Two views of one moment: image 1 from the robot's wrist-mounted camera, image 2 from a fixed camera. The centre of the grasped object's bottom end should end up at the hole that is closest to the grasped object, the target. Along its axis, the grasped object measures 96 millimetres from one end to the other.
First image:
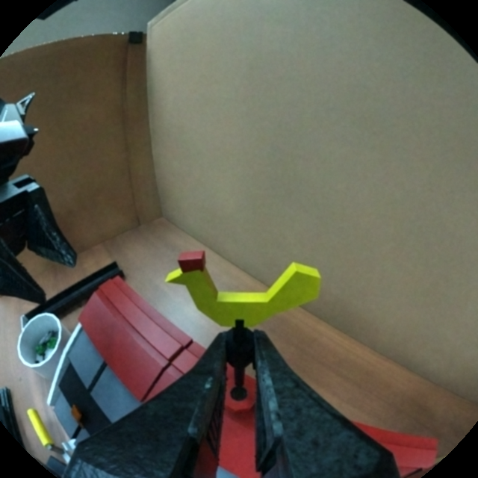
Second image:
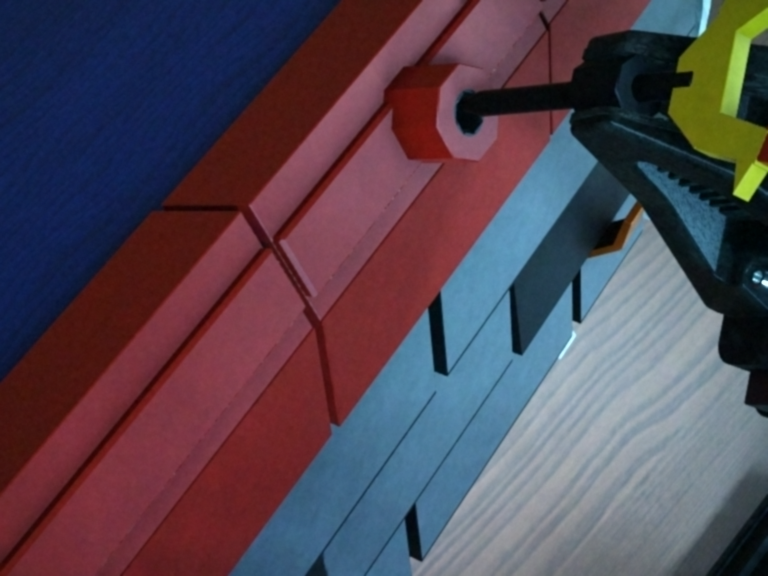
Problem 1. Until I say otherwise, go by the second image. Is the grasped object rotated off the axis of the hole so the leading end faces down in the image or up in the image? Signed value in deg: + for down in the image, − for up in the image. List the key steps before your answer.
Leading end at (465, 105)
50 mm back along its center line: (626, 89)
If it were straight, that would be at (647, 96)
The difference has a component of 7.6 px up in the image
At about 4.78 px/mm, that's 7.6 / 4.78 = 1.6 mm
Its rear end leans asin(1.6 / 50) = 2° that way, so its leading end points down in the image
Answer: 2

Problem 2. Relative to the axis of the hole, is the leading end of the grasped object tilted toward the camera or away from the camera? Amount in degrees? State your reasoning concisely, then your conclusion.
If it were straight, the grasped object would be seen about 50° from end-on
It's seen about 43° from end-on
Its rear end leans 50 - 43 = 7° toward the camera, so its leading end points away from the camera
Answer: away, 7 degrees

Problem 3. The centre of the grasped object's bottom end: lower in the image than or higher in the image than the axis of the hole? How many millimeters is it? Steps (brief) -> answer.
Leading end at (465, 105), hole at (469, 113)
Gap along the axis ≈ 2.3 mm
Pushed straight in, it lands at (457, 105)
Its miss has a component of 7.9 px up in the image
Scale that way ≈ 4.36 px/mm
Offset = 7.9 / 4.36 = 1.8 mm
Answer: higher, 1.8 mm

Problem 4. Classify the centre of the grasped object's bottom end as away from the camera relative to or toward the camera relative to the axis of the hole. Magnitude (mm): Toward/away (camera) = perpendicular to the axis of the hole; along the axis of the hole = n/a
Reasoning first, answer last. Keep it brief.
The second image: leading end at (465, 105), hole at (469, 113)
The first image: leading end at (239, 386), hole at (238, 393)
Let g be the gap along the axis, d the offset away from the second image's camera, and s the offset downward in the second image
s ≈ -1.8 mm
In the second image it looks -0.9 mm out along the axis: 0.77 g + 0.64 d = -0.9
In the first image it looks 4.8 mm out along the axis: 0.22 g - 0.89 d - 0.4 s = 4.8
Solving: g = 2.2 mm, d = -4.0 mm
Answer: toward, 4.0 mm
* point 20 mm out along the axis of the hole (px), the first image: (239, 386)
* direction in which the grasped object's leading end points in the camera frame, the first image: [0.00, 0.89, 0.45]
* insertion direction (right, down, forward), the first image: [-0.02, 0.82, 0.57]
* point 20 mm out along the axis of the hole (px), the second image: (537, 109)
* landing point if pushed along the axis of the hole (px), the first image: (239, 387)

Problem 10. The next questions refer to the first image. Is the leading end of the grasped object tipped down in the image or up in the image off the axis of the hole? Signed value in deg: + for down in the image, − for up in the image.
8

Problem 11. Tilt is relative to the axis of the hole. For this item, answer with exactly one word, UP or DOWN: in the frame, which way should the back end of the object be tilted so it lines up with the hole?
DOWN
